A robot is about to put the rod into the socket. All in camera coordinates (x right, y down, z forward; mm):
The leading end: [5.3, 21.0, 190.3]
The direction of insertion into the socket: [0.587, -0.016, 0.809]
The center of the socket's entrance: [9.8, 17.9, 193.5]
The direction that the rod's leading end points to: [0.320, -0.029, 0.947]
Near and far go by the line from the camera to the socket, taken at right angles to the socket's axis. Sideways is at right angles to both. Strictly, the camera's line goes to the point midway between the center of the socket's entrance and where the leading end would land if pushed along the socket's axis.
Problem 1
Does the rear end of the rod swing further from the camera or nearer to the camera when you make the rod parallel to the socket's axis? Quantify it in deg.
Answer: Further, 17°
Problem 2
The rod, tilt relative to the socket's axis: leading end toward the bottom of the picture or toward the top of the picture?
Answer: Up
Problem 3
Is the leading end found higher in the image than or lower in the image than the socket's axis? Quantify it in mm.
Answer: Lower, 2.6 mm
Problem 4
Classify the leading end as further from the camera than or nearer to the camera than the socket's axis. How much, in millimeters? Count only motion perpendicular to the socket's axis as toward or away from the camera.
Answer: Further, 2.4 mm
